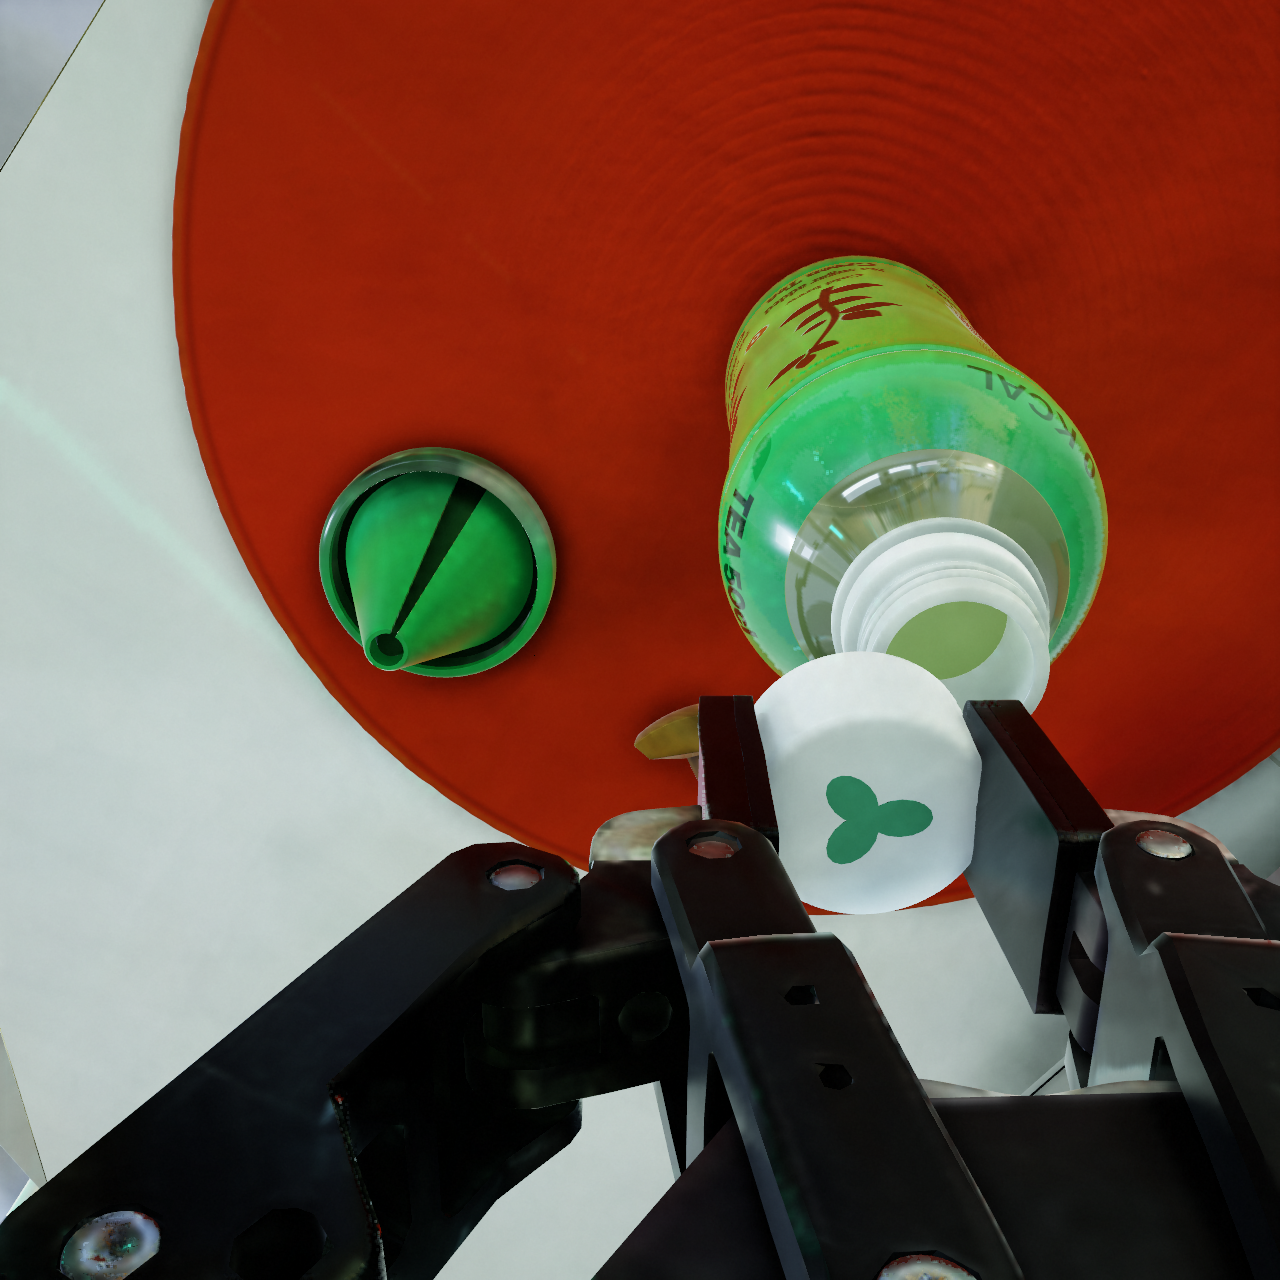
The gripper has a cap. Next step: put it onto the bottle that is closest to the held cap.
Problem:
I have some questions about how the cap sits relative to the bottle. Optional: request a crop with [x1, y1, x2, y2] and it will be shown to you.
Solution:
[510, 360, 1170, 1020]
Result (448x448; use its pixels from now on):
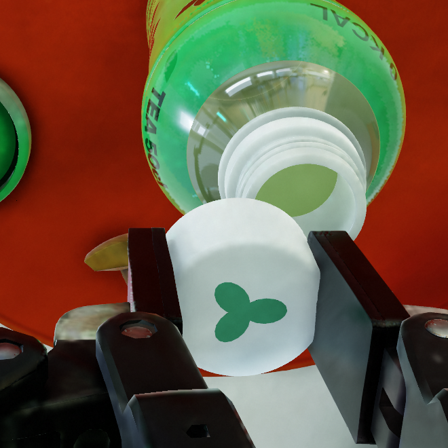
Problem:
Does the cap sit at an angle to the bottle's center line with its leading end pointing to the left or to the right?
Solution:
Left
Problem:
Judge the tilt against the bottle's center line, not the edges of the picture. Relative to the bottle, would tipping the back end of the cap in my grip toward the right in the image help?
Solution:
No
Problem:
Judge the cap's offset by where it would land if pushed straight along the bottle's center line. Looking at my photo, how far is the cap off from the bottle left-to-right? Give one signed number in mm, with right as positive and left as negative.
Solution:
-16.6 mm
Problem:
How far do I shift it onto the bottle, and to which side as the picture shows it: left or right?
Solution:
16.6 mm to the right
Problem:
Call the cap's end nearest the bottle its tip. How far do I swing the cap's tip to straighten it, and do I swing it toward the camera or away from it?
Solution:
4°, away from the camera
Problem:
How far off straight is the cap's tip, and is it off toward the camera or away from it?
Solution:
4°, toward the camera
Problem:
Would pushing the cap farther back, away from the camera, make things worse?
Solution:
Yes
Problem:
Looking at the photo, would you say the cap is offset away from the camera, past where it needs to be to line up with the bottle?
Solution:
Yes
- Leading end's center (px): (231,265)
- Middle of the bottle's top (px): (304,212)
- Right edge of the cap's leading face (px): (308,244)
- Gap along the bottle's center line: 13.4 mm
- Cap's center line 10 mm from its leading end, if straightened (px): (235,290)
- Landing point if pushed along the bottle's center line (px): (226,235)
